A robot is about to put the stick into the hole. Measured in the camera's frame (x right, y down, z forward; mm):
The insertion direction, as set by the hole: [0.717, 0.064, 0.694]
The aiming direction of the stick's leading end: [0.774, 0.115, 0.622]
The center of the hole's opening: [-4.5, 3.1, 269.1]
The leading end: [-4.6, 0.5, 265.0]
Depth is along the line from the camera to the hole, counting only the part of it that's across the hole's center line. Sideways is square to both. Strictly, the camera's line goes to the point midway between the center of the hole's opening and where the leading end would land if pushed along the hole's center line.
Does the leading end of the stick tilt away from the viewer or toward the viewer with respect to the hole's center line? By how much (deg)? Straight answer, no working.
toward, 5°
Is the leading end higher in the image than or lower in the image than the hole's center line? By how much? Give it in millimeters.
higher, 2.5 mm
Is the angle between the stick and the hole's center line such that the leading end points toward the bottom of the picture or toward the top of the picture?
down
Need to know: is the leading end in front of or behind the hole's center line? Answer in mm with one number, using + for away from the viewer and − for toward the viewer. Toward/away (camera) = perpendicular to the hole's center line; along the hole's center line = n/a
-2.7
